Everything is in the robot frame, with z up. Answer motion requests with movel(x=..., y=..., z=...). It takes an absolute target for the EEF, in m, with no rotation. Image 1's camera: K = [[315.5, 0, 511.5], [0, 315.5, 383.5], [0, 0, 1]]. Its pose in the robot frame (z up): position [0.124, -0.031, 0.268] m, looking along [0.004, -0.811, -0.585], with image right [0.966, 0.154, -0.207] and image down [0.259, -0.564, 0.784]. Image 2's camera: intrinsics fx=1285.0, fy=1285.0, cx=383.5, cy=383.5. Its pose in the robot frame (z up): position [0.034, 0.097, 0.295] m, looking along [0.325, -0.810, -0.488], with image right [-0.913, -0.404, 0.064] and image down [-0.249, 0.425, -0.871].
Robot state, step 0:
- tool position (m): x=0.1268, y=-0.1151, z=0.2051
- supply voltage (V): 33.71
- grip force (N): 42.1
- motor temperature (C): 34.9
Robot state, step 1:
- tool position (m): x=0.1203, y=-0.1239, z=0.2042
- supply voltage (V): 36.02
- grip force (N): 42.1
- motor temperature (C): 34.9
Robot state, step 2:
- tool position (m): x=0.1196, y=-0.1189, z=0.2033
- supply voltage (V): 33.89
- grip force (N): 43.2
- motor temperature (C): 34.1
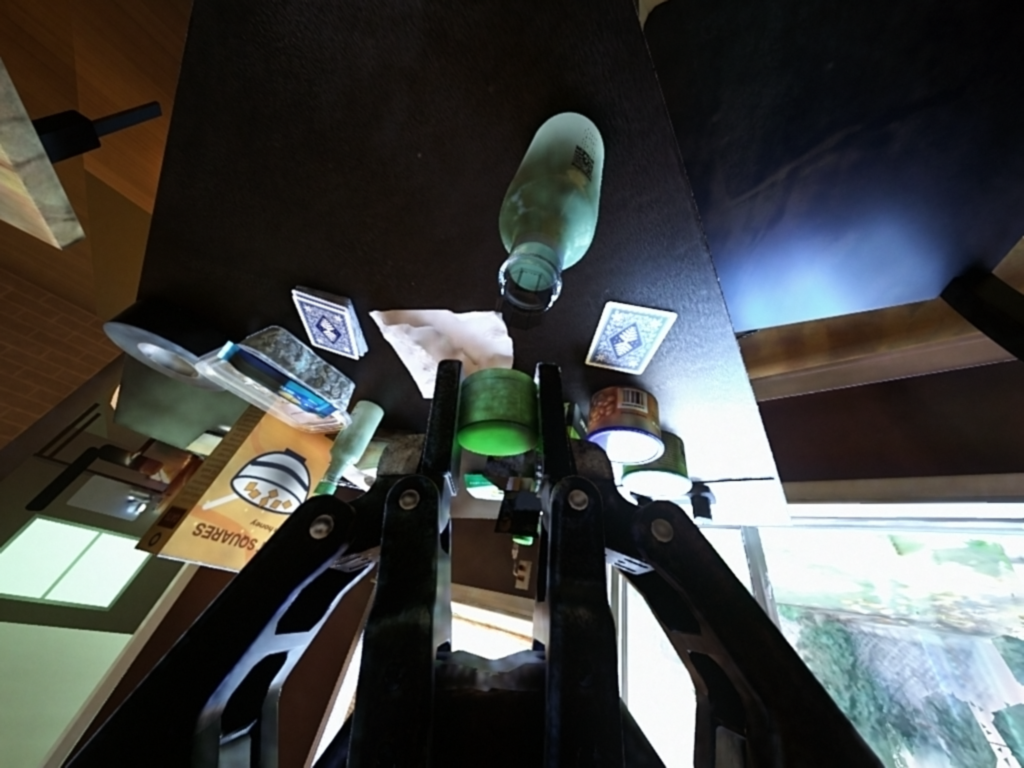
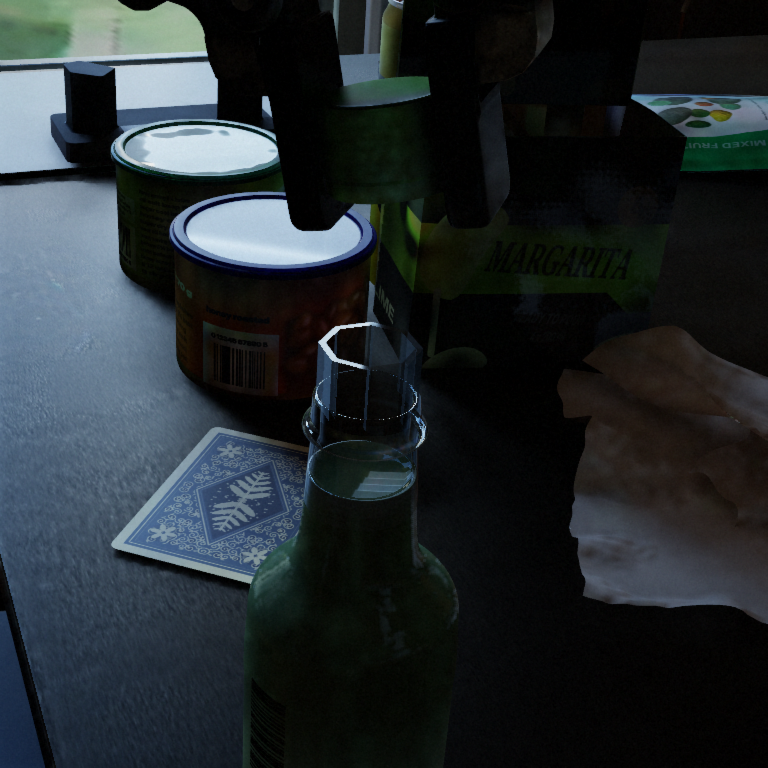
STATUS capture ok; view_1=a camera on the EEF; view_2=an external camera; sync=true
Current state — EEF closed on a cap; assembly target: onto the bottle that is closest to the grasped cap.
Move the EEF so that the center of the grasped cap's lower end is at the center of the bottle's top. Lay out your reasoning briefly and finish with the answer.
Now at x=0.1196, y=-0.1189, z=0.2033
Move by x=-0.0003, y=0.0072, z=-0.0312
x: 0.1196 - 0.0003 = 0.1193
y: -0.1189 + 0.0072 = -0.1117
z: 0.2033 - 0.0312 = 0.1721
=> movel(x=0.1193, y=-0.1117, z=0.1721)
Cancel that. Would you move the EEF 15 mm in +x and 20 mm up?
movel(x=0.1346, y=-0.1189, z=0.2233)
